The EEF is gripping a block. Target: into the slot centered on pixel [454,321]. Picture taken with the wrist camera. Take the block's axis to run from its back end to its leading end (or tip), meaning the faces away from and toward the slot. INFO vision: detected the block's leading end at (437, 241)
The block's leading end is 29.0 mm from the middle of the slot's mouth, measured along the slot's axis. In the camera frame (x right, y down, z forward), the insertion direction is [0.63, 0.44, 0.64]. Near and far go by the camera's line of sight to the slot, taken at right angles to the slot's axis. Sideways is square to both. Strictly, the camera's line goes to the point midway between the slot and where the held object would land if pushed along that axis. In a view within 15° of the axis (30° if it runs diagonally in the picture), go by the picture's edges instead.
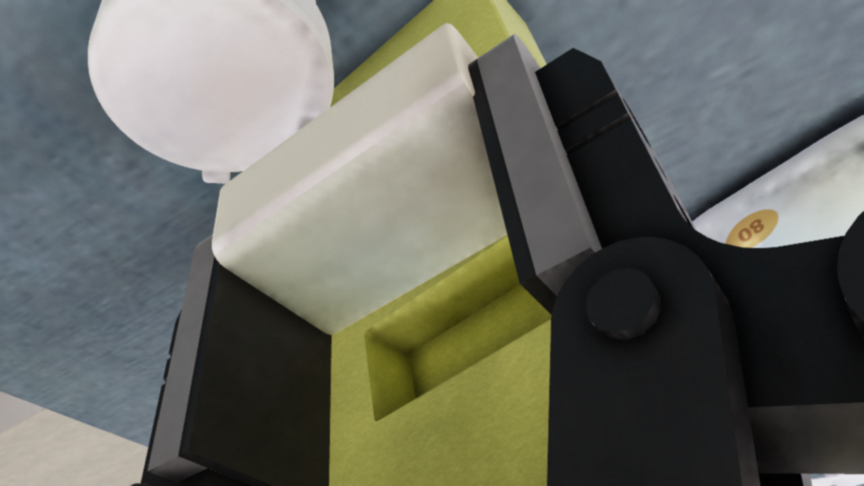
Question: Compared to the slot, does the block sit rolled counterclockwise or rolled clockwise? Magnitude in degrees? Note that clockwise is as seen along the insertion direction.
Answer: Clockwise, 0.7 degrees

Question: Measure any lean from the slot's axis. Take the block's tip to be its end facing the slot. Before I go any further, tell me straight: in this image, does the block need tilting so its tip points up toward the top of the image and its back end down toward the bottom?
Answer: Yes

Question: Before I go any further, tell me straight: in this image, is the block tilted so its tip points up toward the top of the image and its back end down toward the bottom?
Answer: No

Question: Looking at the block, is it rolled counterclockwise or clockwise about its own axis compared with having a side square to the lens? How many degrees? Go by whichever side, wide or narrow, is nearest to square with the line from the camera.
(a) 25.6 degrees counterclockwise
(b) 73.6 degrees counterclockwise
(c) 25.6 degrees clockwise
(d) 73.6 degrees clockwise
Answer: c

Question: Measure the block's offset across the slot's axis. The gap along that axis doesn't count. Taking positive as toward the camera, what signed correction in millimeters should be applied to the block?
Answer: -17 mm

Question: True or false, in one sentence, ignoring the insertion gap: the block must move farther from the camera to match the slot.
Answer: True, it must move farther from the camera.

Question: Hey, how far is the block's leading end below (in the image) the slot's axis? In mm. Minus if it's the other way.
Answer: -10

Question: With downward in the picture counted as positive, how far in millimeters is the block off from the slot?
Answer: -10 mm

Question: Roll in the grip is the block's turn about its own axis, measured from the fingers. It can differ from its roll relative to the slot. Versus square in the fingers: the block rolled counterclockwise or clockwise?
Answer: Counterclockwise

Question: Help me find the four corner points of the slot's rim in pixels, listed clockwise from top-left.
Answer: (363, 332), (535, 217), (569, 307), (374, 422)

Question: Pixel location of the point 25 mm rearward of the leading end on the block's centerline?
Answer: (324, 138)

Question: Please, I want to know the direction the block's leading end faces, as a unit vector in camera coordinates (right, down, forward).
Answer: [0.58, 0.53, 0.62]

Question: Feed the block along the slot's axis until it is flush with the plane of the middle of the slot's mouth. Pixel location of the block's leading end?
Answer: (538, 312)

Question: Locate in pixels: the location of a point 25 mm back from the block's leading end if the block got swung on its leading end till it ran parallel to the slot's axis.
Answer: (314, 154)
